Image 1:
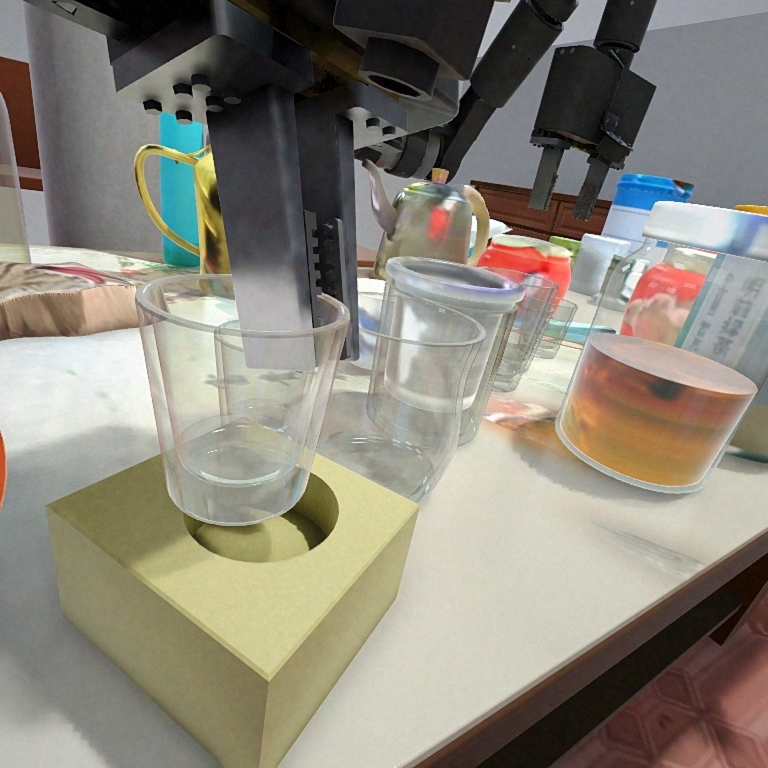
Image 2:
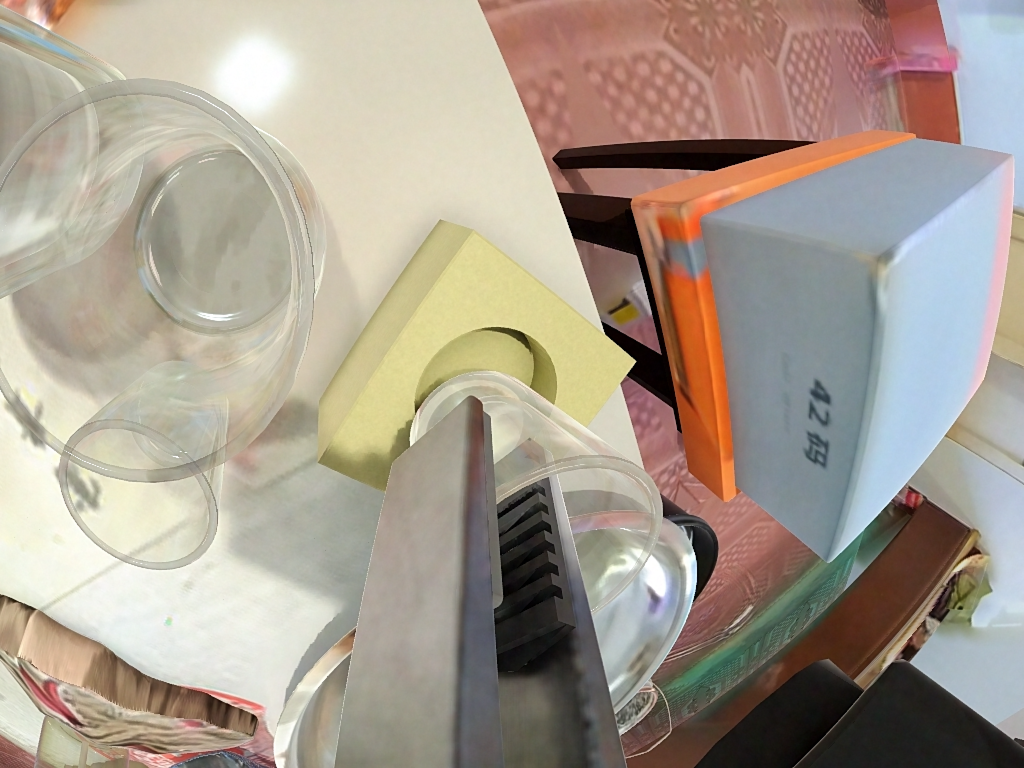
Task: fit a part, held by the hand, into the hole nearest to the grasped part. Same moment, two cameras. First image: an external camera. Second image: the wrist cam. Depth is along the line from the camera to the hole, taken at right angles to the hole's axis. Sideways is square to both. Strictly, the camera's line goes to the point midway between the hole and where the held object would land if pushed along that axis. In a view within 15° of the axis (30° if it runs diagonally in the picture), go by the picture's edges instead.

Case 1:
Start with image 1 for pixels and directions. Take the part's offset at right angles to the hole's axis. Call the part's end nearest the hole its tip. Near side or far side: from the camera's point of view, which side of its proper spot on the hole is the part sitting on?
Far side
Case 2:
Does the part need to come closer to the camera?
Yes.
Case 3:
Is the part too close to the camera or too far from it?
Too far
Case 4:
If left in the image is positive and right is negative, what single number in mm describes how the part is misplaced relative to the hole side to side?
+7.2 mm
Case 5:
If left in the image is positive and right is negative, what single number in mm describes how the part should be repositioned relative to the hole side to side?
-7.2 mm
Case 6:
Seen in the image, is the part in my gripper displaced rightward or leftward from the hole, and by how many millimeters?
Leftward, 7.2 mm
